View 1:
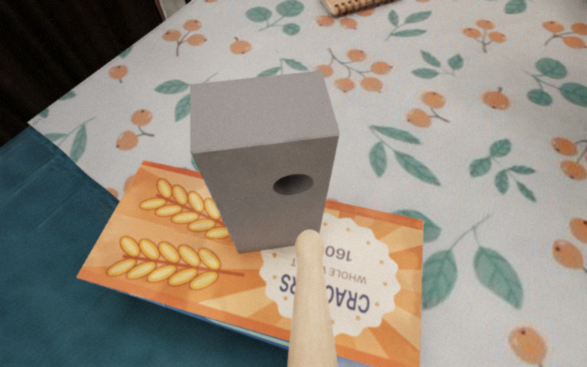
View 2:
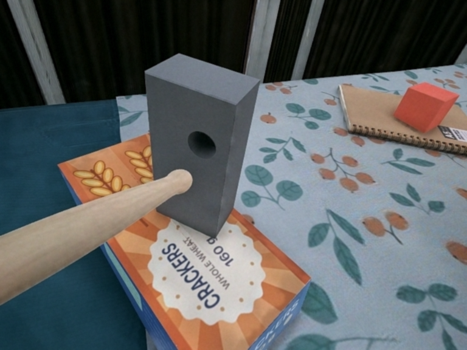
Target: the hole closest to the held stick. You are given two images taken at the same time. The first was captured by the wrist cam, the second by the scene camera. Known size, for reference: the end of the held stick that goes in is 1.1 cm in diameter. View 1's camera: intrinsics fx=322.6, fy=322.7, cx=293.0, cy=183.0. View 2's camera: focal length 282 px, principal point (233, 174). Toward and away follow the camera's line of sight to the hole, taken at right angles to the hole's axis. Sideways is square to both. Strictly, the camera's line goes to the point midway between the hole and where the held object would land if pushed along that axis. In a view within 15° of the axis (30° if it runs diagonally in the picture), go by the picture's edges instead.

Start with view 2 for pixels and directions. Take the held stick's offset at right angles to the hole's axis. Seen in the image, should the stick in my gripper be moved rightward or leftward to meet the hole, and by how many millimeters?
Leftward, 5.7 mm
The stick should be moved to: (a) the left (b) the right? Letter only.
a
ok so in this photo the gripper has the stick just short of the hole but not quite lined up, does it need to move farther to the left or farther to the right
farther to the left
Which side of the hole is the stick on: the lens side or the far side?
the far side
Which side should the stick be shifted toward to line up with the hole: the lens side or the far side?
the lens side
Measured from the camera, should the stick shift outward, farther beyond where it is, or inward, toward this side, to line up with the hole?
Inward
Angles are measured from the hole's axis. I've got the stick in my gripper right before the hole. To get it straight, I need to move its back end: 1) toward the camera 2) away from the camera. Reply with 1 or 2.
2
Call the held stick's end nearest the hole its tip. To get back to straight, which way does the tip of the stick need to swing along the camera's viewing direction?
Toward the camera
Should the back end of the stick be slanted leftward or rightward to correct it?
It should be slanted rightward.
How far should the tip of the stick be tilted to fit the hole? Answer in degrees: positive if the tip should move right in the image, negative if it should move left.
-15.7°
